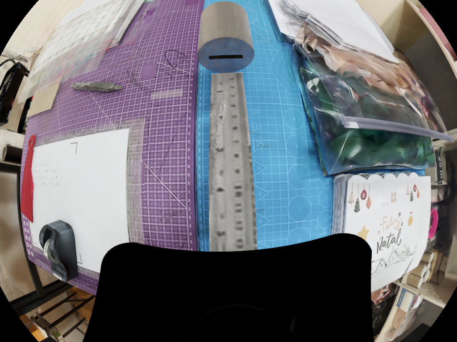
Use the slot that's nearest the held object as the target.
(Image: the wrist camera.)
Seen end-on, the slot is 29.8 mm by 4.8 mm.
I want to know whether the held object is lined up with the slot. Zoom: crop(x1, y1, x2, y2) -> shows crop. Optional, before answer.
crop(130, 30, 280, 180)
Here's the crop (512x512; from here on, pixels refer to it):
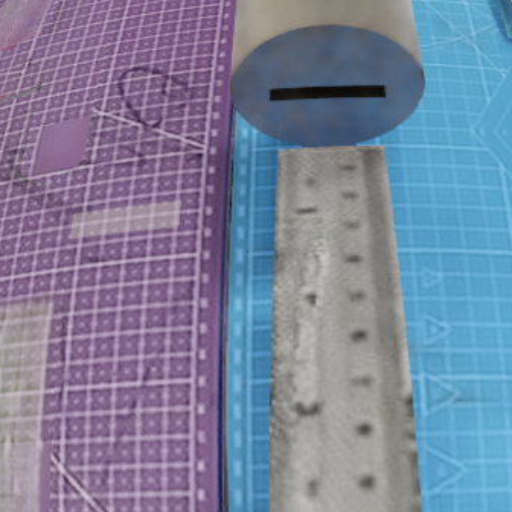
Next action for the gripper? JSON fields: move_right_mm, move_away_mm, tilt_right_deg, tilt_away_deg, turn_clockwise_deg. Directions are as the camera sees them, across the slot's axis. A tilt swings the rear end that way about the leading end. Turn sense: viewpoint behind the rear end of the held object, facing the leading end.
{"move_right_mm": -0.2, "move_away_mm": -4.1, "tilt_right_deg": 0, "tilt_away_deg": 13, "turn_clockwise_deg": 1}
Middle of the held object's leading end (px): (331, 148)
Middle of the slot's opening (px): (327, 92)
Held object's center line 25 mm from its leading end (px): (334, 217)
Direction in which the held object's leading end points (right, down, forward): [-0.03, -0.95, 0.32]
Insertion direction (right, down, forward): [-0.04, -0.99, 0.10]
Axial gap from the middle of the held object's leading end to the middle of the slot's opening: 16.2 mm
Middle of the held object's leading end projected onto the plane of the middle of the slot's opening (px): (329, 102)
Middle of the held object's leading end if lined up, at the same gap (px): (329, 138)
